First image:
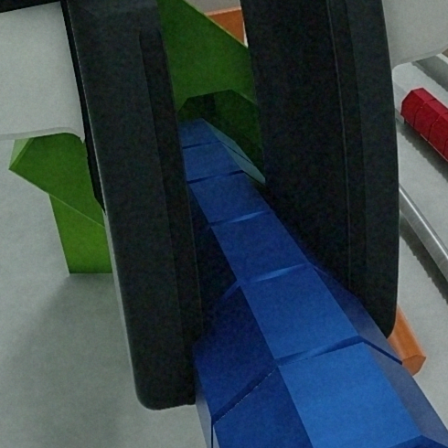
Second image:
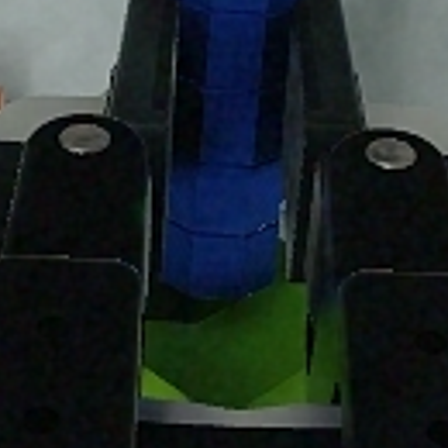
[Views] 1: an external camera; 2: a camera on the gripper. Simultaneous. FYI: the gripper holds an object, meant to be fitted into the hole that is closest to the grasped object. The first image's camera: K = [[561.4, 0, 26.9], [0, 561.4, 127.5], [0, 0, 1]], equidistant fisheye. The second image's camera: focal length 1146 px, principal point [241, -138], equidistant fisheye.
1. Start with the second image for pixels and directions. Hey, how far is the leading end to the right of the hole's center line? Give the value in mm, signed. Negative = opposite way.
6.0
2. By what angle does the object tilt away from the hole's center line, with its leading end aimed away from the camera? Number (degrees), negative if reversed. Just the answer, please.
-4.0
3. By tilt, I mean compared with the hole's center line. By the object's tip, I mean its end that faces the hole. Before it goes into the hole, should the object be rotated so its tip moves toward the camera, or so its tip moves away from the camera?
It should be rotated so its tip moves away from the camera.
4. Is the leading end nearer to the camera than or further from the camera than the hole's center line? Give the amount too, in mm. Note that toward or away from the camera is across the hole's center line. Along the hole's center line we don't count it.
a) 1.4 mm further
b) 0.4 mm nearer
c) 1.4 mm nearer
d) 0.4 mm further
a
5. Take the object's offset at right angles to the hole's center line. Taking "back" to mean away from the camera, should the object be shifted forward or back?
forward
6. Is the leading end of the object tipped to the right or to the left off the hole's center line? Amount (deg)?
left, 1.1 deg
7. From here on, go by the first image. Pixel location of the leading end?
[185, 170]
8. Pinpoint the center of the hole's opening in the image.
[219, 151]
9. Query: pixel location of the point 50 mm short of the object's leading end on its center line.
[310, 422]
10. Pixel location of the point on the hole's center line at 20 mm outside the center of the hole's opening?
[264, 200]
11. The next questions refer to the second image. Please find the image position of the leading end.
[213, 270]
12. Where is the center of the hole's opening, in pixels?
[169, 281]
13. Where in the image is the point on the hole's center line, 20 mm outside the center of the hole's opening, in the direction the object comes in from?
[174, 155]
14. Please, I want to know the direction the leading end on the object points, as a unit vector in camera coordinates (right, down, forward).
[-0.08, 0.98, 0.17]
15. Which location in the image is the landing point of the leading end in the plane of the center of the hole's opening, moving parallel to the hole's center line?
[213, 277]
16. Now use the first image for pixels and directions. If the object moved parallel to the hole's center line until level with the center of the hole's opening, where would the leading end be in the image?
[183, 167]
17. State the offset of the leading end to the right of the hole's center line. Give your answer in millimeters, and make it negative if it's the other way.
-5.6
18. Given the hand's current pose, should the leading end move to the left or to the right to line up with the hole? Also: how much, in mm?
right, 5.6 mm
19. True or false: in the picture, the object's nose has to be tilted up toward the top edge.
False
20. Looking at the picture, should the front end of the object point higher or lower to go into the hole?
lower
